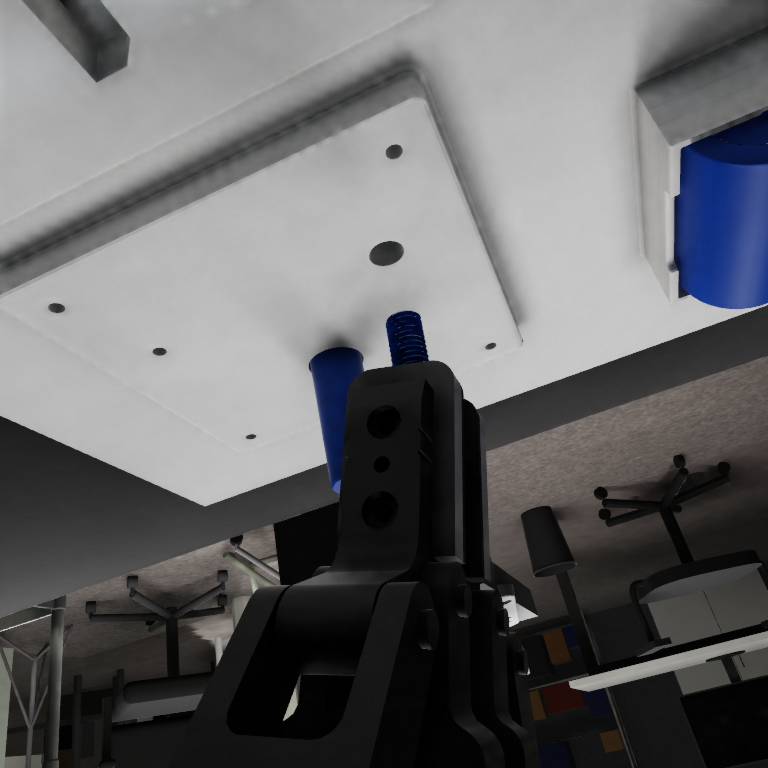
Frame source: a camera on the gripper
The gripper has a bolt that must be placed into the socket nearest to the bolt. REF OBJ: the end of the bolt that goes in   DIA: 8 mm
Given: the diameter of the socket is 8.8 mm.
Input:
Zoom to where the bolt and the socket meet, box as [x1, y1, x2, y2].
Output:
[270, 160, 490, 380]
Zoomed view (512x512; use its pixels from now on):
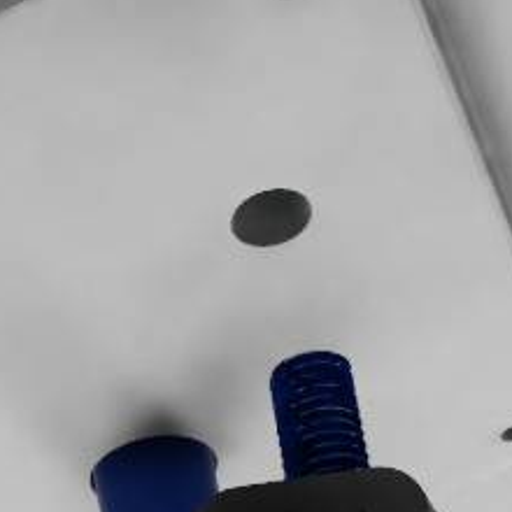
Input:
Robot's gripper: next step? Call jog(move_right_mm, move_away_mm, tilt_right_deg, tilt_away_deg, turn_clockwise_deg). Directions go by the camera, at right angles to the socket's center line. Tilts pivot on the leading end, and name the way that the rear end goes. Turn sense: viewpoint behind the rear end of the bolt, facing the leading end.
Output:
jog(0.3, 8.0, 4, -1, 0)
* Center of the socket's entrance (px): (271, 218)
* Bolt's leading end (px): (309, 371)
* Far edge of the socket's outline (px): (278, 244)
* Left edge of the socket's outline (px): (232, 229)
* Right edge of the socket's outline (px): (311, 207)
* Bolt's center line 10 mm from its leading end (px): (325, 460)
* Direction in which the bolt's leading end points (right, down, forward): [-0.13, -0.87, 0.48]
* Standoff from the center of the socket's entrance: 26.6 mm
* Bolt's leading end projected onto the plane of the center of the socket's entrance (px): (256, 170)
